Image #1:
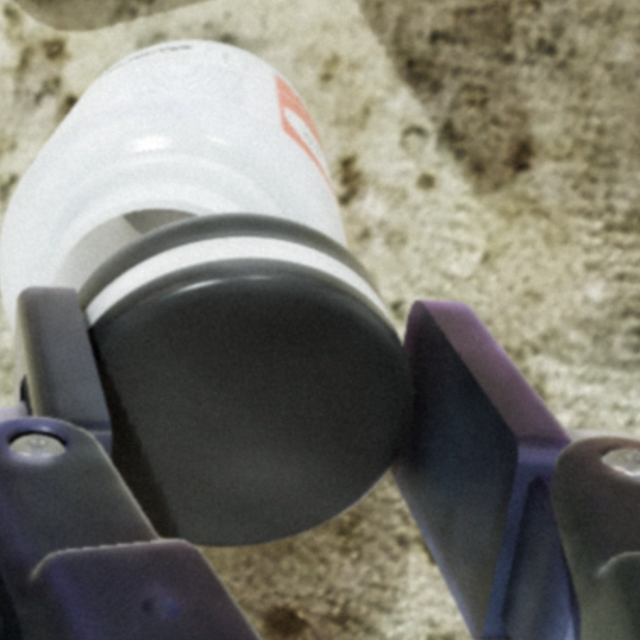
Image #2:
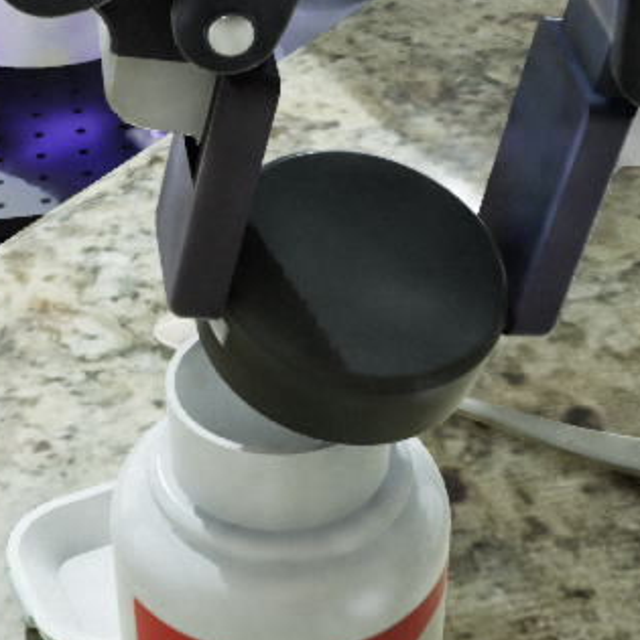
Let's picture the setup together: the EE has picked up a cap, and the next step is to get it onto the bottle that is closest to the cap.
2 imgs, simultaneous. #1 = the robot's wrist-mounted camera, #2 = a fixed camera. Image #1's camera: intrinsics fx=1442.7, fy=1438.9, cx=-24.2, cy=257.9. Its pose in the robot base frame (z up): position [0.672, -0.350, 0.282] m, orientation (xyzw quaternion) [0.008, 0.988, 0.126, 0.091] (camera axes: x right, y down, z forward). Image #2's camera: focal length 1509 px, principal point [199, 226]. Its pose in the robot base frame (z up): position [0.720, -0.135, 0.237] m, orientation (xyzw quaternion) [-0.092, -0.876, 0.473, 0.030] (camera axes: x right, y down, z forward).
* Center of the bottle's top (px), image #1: [158, 319]
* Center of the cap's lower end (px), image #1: [221, 350]
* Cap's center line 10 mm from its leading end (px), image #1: [233, 401]
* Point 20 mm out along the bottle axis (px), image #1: [148, 369]
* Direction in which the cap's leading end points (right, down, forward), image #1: [0.01, -0.54, 0.84]
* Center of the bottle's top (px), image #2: [277, 378]
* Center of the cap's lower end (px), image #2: [337, 322]
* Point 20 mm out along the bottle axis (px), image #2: [276, 261]
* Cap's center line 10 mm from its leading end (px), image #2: [355, 277]
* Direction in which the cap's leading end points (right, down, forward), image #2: [-0.17, 0.63, 0.75]
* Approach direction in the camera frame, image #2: [0.03, 0.83, 0.55]
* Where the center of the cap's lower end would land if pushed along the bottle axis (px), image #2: [336, 375]
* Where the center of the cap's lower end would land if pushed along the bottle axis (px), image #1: [223, 327]
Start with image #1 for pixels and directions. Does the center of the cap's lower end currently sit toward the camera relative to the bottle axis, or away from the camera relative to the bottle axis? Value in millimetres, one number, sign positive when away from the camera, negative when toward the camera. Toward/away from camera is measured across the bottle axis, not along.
0.1
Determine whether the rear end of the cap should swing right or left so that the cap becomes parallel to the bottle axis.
Left
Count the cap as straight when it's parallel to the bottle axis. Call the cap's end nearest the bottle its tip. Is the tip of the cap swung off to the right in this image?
No.
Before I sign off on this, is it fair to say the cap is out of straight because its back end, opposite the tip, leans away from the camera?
Yes
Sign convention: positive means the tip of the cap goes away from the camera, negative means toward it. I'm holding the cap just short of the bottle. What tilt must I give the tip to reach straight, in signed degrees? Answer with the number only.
17
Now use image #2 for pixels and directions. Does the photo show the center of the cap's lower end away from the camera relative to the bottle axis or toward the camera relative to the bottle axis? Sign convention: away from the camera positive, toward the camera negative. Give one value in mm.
1.0
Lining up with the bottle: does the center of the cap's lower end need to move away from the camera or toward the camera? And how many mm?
Toward, 1.0 mm
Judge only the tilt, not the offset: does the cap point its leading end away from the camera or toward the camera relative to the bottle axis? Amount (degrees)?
Away, 16°
